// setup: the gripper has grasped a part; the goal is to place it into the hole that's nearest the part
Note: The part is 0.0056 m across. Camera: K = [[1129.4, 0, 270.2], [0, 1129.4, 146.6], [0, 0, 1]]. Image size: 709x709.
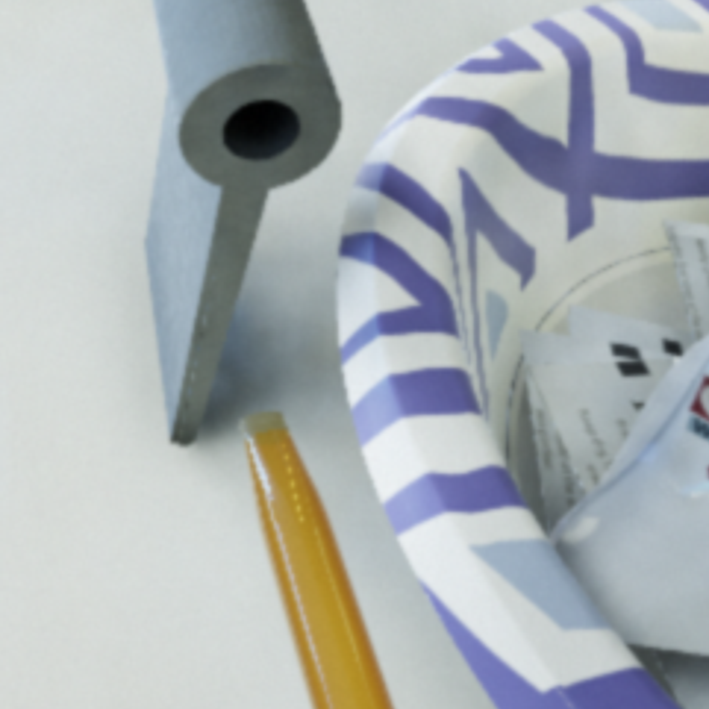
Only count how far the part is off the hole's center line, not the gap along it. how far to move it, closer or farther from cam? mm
closer, 7.8 mm
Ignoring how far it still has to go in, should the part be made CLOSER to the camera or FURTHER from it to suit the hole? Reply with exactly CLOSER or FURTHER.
CLOSER
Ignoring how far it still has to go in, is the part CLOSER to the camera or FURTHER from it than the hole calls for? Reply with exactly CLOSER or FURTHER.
FURTHER
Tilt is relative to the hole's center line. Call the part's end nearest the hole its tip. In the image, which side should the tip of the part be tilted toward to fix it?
Right
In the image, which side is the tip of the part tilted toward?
Left
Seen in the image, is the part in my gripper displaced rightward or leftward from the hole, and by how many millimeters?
Leftward, 6.0 mm
